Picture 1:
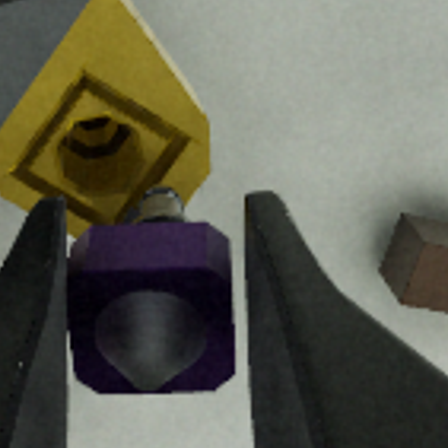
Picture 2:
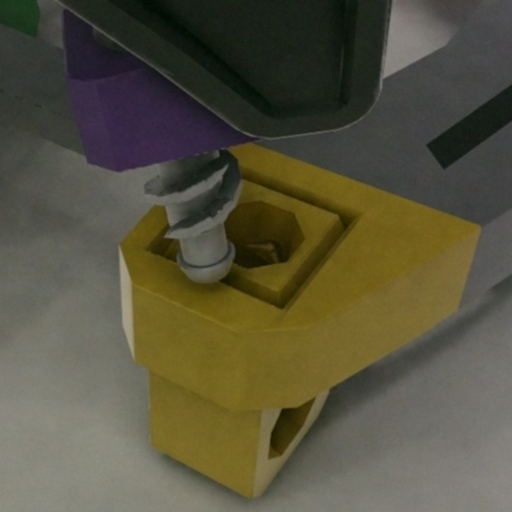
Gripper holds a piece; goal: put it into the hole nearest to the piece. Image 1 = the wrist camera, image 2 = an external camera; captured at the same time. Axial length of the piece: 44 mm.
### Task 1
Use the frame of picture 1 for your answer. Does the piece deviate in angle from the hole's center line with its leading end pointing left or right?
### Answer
Right
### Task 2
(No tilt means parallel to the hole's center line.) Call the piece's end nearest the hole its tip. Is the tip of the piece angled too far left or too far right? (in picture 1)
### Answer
Too far right
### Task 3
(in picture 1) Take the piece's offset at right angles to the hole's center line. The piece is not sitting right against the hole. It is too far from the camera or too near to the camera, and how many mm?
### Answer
Too far from the camera, by 8 mm.
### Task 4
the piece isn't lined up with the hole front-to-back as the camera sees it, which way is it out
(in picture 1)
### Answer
back, away from the camera
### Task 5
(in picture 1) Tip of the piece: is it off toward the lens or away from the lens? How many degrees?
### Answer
Toward the lens, 7°
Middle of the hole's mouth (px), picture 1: (98,156)
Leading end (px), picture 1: (160,198)
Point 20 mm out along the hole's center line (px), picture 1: (106,206)
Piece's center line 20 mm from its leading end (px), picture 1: (155,272)
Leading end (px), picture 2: (208,271)
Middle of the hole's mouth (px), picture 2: (254,229)
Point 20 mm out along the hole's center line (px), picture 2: (264,103)
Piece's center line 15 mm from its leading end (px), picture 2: (189,170)
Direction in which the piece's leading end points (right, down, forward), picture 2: [0.27, 0.73, 0.62]
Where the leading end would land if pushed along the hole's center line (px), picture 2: (208,283)
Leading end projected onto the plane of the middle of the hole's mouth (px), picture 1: (159,192)
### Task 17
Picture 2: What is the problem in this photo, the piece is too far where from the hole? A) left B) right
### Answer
A
